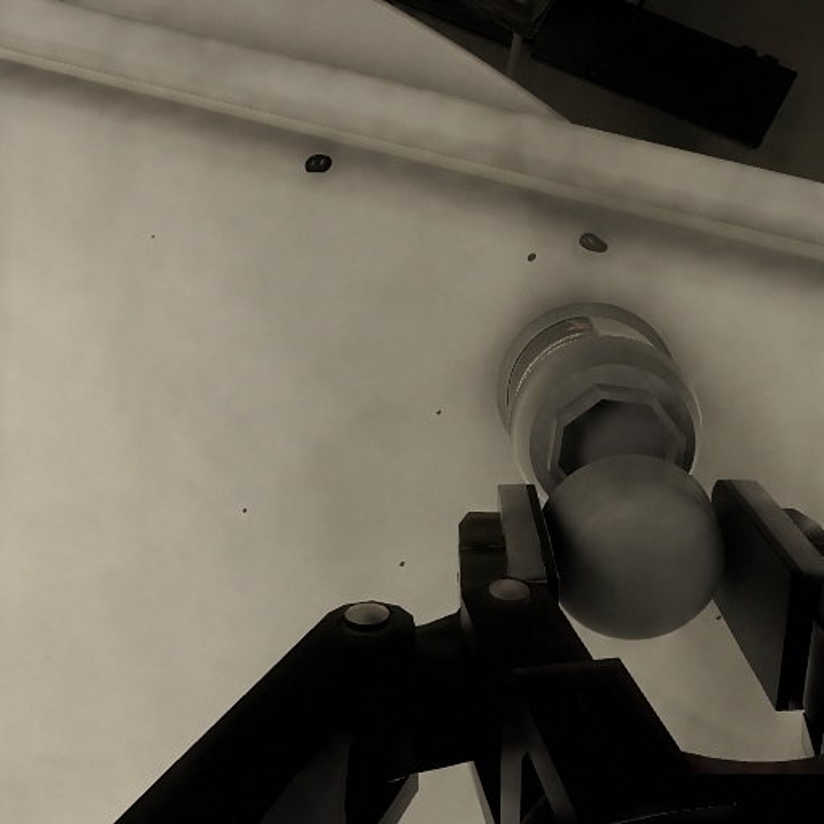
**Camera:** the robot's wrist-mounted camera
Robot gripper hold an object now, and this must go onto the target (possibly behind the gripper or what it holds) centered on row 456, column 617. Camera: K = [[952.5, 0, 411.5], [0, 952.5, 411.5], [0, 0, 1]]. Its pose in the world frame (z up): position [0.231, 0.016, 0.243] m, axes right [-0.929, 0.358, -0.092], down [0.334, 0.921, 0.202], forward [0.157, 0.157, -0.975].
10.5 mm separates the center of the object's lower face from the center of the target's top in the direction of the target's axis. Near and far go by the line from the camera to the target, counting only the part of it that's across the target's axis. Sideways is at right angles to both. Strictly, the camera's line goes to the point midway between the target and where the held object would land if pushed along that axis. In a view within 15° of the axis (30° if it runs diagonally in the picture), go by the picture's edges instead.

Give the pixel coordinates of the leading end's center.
(625, 538)
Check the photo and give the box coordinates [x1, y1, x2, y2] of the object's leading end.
[536, 454, 716, 617]
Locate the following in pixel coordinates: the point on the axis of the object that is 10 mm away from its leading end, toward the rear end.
(637, 565)
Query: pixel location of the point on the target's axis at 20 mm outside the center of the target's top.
(631, 487)
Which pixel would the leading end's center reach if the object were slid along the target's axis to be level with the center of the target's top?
(618, 519)
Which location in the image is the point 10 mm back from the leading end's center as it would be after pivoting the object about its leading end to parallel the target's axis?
(633, 558)
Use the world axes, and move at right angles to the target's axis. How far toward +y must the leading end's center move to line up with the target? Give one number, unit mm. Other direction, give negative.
-11.3
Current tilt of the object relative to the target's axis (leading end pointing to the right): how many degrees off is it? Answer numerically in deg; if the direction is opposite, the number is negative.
-1
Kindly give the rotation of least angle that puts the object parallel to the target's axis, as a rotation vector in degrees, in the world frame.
[8, 1, 0]
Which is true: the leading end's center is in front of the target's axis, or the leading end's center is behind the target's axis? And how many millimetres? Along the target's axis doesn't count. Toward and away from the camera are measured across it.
behind, 11.1 mm
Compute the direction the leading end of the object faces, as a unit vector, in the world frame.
[0.02, -0.14, -0.99]
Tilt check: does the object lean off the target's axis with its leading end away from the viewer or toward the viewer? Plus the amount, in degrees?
toward, 8°
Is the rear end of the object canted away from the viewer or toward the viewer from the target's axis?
away
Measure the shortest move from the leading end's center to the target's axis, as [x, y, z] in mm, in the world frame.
[-3.5, -11.3, 0.0]
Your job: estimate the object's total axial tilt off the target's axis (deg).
8°
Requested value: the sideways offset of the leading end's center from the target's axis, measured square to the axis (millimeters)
11.8 mm
